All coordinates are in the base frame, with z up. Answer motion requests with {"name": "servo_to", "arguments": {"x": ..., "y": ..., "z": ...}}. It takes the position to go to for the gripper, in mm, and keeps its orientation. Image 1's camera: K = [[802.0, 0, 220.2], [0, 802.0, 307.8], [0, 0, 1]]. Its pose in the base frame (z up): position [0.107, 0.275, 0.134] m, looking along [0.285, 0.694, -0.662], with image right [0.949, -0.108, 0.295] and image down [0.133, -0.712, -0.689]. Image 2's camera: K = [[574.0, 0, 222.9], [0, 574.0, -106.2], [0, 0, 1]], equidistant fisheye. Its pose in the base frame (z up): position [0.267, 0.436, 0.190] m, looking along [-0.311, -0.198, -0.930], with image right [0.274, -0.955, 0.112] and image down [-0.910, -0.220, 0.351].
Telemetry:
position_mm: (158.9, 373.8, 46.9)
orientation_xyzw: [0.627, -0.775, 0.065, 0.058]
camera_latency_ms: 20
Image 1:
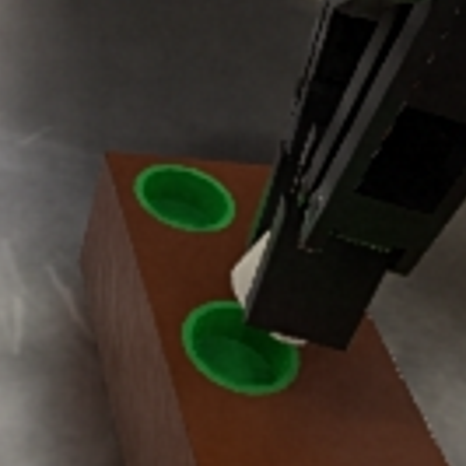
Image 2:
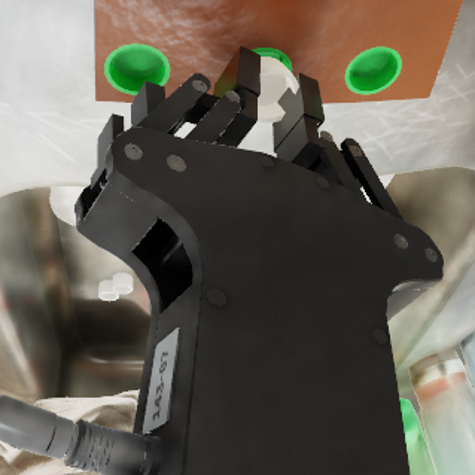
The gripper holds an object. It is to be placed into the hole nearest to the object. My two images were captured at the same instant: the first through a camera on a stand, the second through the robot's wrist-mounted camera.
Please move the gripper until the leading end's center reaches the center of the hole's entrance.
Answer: {"name": "servo_to", "arguments": {"x": 156.2, "y": 371.9, "z": 38.1}}

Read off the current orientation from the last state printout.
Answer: [0.627, -0.775, 0.065, 0.058]

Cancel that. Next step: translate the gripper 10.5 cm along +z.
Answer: {"name": "servo_to", "arguments": {"x": 158.9, "y": 373.8, "z": 151.9}}
